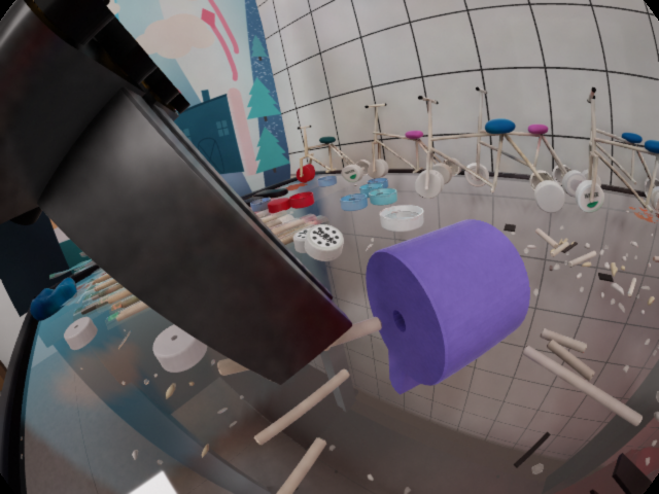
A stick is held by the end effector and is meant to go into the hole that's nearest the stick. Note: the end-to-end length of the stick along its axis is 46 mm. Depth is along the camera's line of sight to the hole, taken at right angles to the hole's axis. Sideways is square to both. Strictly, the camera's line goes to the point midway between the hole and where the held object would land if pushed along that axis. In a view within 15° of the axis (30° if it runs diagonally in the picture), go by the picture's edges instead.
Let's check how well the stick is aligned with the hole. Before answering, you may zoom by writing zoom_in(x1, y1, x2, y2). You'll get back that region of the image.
zoom_in(320, 240, 430, 350)
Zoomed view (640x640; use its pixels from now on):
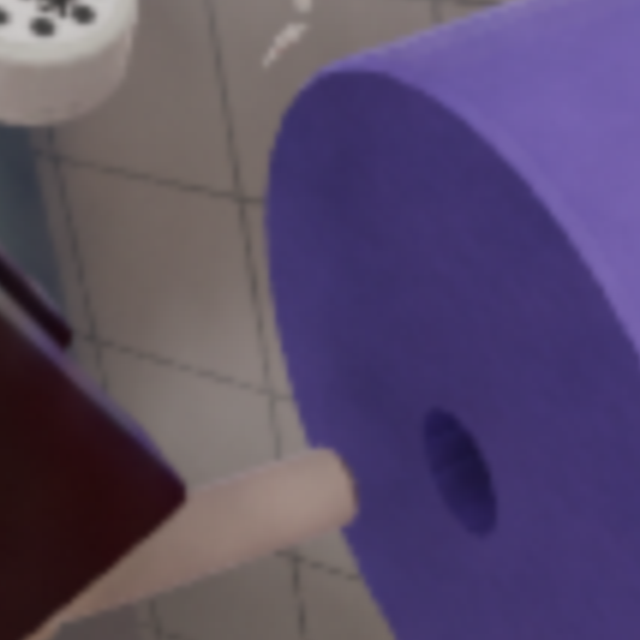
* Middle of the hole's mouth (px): (458,472)
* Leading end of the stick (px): (343,483)
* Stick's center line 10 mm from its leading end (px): (158,546)
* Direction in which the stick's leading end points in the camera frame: [0.93, -0.21, 0.29]
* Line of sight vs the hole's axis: 67 degrees
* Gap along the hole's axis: 0.0051 m
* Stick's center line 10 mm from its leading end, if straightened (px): (159,558)
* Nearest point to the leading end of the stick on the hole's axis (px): (369,512)
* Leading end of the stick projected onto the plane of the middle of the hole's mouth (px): (431,444)
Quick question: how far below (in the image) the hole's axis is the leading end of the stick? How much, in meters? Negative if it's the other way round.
-0.0019
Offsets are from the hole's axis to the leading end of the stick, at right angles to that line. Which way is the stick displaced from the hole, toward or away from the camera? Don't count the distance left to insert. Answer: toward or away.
away
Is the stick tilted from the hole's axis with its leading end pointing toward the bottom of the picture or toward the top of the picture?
Down
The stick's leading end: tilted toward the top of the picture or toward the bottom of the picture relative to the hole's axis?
Down
